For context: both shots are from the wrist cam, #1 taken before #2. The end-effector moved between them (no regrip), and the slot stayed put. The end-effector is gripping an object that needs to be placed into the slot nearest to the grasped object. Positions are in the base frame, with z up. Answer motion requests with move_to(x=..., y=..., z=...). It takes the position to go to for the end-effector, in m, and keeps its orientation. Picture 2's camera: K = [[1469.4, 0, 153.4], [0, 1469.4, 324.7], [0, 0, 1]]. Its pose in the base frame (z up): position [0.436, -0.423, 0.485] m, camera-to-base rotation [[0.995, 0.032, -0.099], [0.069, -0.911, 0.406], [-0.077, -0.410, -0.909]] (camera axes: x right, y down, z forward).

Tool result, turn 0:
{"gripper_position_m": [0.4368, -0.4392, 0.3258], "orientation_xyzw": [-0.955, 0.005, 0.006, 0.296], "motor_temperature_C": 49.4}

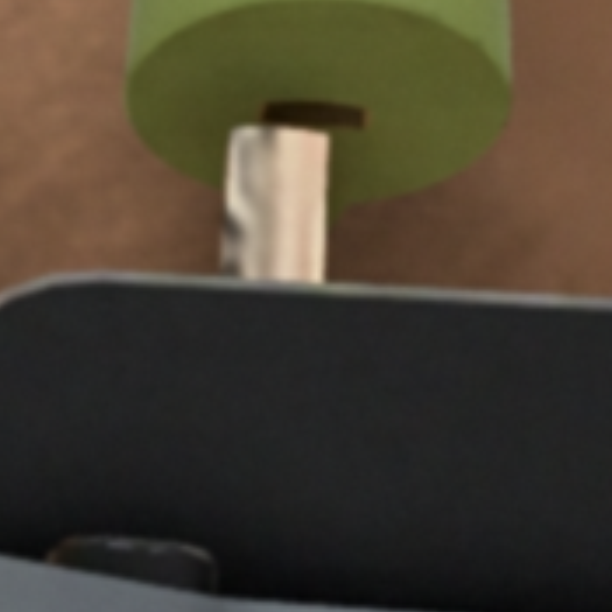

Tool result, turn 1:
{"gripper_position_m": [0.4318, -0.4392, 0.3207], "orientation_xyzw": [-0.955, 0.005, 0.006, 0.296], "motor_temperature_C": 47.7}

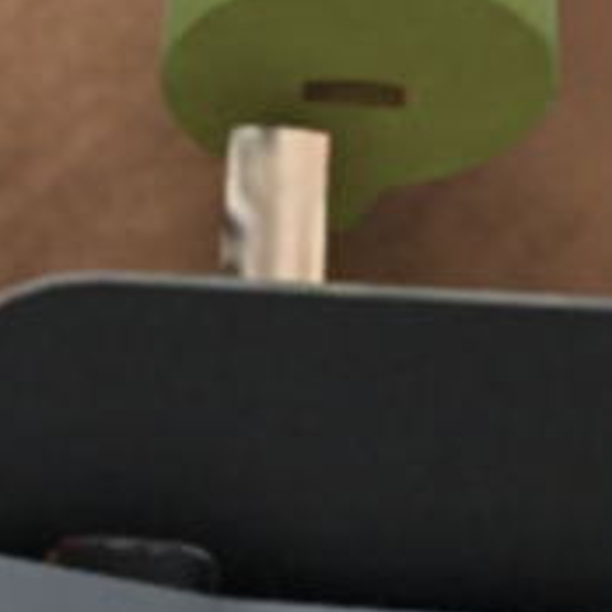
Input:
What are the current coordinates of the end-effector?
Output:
[0.4318, -0.4392, 0.3207]
